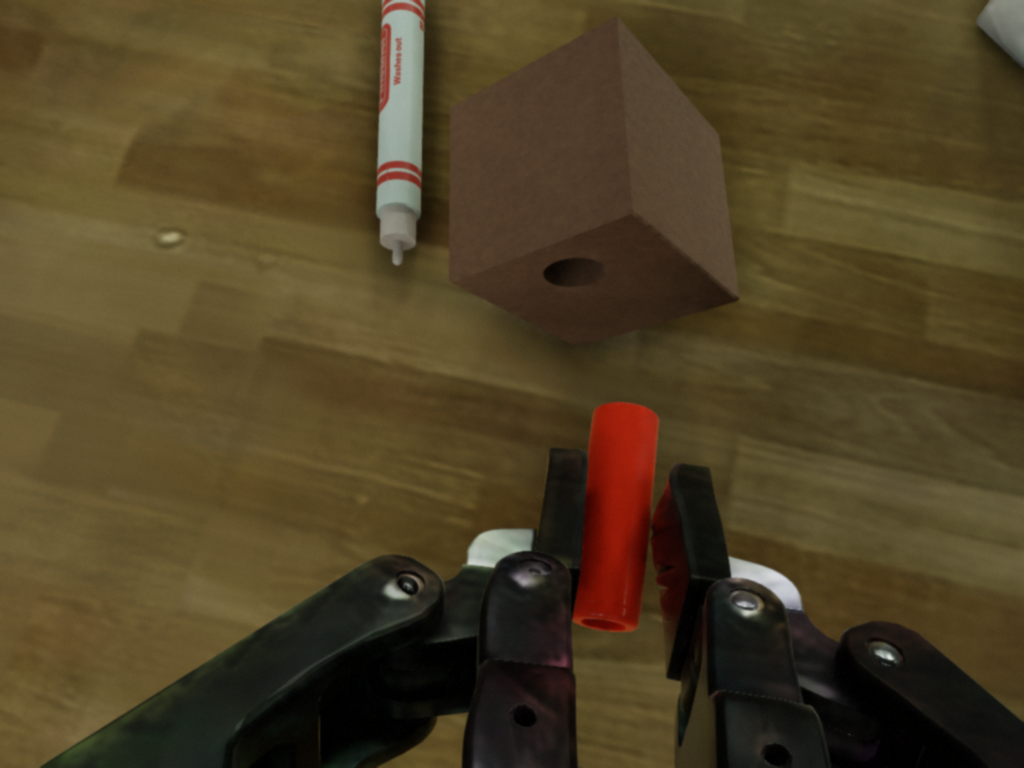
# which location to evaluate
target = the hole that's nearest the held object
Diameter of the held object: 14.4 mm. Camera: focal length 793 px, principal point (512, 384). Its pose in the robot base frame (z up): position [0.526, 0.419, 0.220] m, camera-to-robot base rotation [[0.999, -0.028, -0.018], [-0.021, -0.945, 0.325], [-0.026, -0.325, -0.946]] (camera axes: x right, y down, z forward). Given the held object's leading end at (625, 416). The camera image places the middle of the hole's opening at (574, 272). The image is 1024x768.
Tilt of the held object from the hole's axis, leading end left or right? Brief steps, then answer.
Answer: Leading end at (625, 416)
30 mm back along its center line: (611, 549)
If it were straight, that would be at (635, 555)
The difference has a component of 24.0 px left
At about 4.93 px/mm, that's 24.0 / 4.93 = 4.9 mm
Its rear end leans asin(4.9 / 30) = 9° that way, so its leading end points right
So: Right
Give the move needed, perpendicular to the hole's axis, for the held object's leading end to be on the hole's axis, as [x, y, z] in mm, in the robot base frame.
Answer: [-9.2, 0.0, -3.8]
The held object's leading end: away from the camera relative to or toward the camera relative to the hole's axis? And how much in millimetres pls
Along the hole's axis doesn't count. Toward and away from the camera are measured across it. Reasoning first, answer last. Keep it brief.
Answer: Leading end at (625, 416), hole at (574, 272)
Gap along the axis ≈ 37.3 mm
Pushed straight in, it lands at (614, 264)
Its miss has a component of 5.5 px toward the camera
Scale that way ≈ 1.93 px/mm
Offset = 5.5 / 1.93 = 2.8 mm
So: Toward, 2.8 mm
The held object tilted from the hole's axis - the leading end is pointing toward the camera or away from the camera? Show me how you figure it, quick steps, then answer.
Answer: If it were straight, the held object would be seen about 74° from end-on
It's seen about 64° from end-on
Its rear end leans 74 - 64 = 10° toward the camera, so its leading end points away from the camera
So: Away
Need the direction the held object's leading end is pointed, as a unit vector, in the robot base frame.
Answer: [0.18, 0.97, -0.15]
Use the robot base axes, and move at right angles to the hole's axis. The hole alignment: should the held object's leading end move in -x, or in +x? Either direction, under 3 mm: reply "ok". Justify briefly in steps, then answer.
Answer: Move right ≈ -9.6 mm, along [1.00, 0.00, 0.10]
Move away from the camera ≈ 2.8 mm, along [0.10, 0.00, -1.00]
x: -9.6 × 1.0 + 2.8 × 0.1 = -9.3 mm
So: -x
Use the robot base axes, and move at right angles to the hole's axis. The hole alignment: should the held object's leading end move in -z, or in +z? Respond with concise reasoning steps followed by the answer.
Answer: Move right ≈ -9.6 mm, along [1.00, 0.00, 0.10]
Move away from the camera ≈ 2.8 mm, along [0.10, 0.00, -1.00]
z: -9.6 × 0.1 + 2.8 × -1.0 = -3.8 mm
So: -z
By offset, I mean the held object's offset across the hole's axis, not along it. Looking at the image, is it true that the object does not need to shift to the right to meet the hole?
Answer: Yes
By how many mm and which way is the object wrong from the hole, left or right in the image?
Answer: 9.6 mm right
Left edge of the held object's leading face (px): (592, 413)
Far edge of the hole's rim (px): (576, 286)
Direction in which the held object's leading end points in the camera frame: [0.16, -0.88, 0.45]
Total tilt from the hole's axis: 13°
